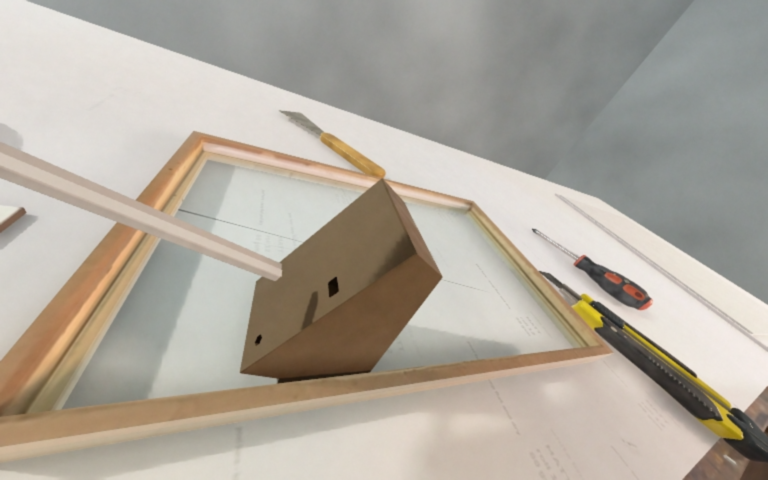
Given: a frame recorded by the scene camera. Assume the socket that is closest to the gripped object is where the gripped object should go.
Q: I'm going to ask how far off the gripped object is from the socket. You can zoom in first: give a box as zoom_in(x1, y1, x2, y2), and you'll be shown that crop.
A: zoom_in(220, 170, 370, 320)
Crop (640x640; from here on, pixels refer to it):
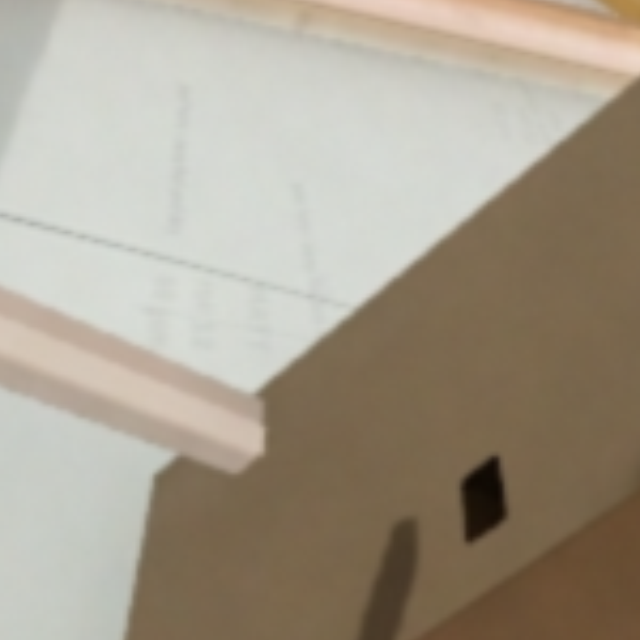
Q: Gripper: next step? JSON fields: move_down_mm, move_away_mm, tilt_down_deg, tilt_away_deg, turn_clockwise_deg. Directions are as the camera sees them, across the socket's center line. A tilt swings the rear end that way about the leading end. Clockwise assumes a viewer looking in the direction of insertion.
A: {"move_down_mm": -3.2, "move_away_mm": -8.1, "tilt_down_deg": -3, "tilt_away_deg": -2, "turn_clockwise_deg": -3}
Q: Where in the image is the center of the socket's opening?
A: [483, 498]
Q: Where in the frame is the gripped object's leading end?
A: [252, 437]
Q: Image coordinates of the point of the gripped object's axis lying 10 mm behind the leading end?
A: [113, 381]
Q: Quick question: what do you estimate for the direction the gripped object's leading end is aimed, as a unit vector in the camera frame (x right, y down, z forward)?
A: [0.63, 0.45, 0.64]
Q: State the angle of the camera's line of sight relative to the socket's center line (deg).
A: 53.6
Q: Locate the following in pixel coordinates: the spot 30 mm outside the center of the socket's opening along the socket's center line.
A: [100, 304]
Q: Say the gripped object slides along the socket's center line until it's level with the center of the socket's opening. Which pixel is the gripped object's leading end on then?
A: [408, 510]
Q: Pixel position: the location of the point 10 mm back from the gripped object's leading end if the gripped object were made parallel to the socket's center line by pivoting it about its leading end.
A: [118, 375]
